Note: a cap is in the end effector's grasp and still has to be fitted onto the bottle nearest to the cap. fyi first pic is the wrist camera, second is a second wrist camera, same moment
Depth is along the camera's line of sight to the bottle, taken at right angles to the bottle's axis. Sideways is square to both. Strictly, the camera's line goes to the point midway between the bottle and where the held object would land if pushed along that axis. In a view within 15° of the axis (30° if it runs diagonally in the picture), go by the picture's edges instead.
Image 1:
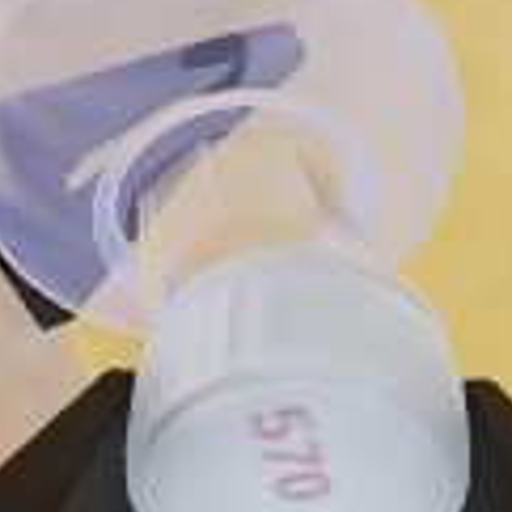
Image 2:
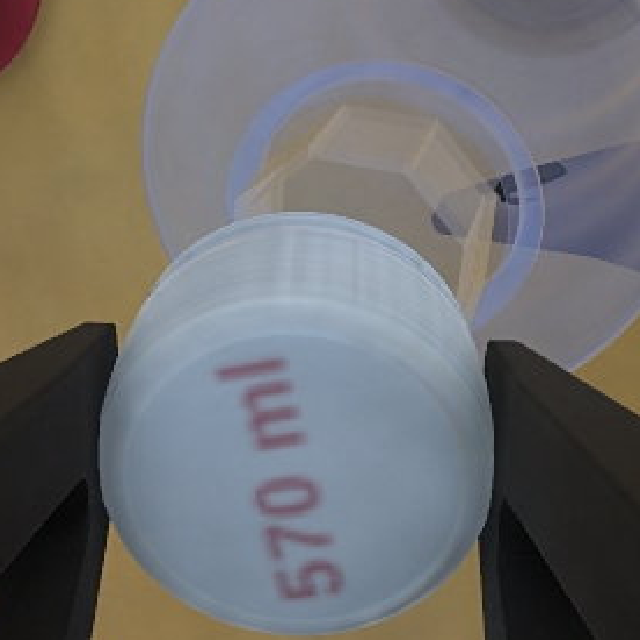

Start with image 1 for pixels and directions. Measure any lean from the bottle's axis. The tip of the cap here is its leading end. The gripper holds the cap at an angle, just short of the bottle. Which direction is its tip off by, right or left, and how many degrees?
Right, 12 degrees

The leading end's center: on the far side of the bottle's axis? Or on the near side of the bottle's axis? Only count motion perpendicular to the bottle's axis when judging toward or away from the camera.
Near side

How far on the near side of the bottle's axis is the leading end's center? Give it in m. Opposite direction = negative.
+0.003

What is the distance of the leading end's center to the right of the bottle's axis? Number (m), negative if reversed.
+0.001

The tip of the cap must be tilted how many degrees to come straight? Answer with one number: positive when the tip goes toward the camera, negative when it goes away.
+5°

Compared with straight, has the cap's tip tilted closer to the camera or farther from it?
Farther from the camera.
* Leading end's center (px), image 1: (298, 367)
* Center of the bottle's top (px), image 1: (263, 298)
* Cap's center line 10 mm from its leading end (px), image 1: (298, 433)
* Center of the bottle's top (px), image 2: (348, 269)
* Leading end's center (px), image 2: (301, 364)
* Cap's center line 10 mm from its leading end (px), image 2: (297, 424)
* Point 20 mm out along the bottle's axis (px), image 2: (296, 359)
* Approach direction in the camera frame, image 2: [0.28, -0.30, 0.91]
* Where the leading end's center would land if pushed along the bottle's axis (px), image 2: (340, 295)
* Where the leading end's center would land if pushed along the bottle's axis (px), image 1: (268, 277)

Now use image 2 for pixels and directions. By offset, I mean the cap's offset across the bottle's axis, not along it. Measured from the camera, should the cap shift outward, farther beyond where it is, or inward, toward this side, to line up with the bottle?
Inward

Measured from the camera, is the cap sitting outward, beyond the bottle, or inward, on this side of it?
Outward
